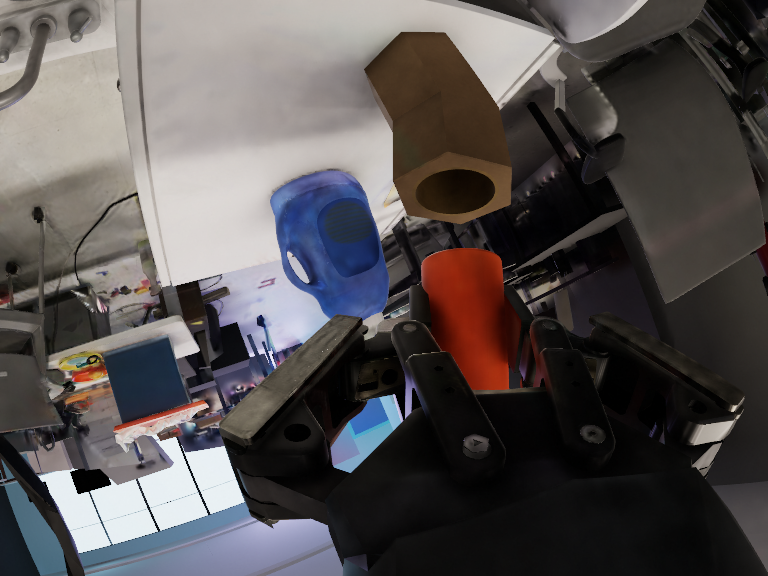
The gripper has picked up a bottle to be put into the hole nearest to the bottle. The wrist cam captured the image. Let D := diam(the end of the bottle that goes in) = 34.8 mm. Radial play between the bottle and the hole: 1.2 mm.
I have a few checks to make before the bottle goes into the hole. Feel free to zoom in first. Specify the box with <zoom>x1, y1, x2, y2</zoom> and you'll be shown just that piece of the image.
<zoom>240, 100, 580, 440</zoom>
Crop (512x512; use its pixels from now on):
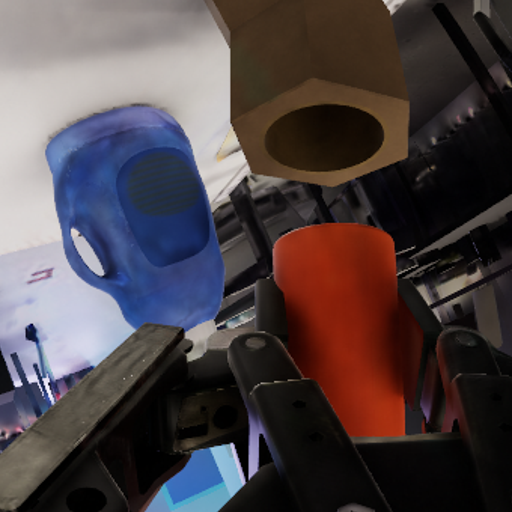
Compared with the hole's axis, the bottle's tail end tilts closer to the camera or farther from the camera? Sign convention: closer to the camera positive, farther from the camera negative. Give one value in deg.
-4
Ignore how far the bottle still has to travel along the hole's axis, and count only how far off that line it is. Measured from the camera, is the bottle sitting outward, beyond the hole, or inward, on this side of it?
Outward
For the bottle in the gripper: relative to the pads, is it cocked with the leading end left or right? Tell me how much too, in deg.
0°
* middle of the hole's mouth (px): (324, 140)
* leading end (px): (333, 243)
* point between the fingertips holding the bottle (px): (331, 308)
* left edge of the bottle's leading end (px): (273, 246)
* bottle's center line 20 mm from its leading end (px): (336, 311)
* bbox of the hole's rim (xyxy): [264, 104, 384, 171]
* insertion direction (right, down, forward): [0.01, -0.94, 0.35]
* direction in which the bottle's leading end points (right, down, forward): [0.01, -0.96, 0.28]
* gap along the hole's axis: 33.6 mm
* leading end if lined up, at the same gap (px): (332, 240)
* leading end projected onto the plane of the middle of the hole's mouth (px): (325, 144)
